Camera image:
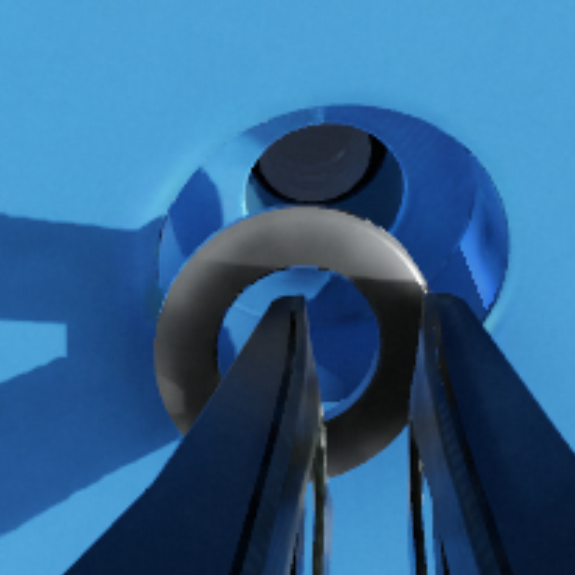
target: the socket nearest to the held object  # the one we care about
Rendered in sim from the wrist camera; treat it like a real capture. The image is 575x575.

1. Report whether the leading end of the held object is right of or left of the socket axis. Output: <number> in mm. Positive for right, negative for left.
-5.3
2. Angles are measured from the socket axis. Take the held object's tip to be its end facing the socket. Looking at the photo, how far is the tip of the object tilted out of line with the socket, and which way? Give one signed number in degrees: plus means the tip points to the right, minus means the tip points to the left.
-3°
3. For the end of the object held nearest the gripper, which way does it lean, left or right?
right
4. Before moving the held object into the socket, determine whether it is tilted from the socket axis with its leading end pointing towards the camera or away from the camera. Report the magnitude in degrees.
Away, 17°
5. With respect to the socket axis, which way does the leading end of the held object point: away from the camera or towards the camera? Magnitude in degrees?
Away, 17°
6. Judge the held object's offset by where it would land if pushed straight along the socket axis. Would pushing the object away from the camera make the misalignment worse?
Yes
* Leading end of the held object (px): x=298, y=339
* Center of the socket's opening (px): x=337, y=265
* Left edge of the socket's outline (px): x=159, y=291
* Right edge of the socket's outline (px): x=508, y=240
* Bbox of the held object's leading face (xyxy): [156, 202, 432, 473]
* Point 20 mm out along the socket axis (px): x=358, y=389
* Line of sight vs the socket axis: 35°
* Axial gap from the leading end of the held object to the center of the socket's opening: 7.2 mm
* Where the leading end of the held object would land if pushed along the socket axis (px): x=294, y=298
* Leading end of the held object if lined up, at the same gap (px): x=343, y=304
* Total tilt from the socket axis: 17°
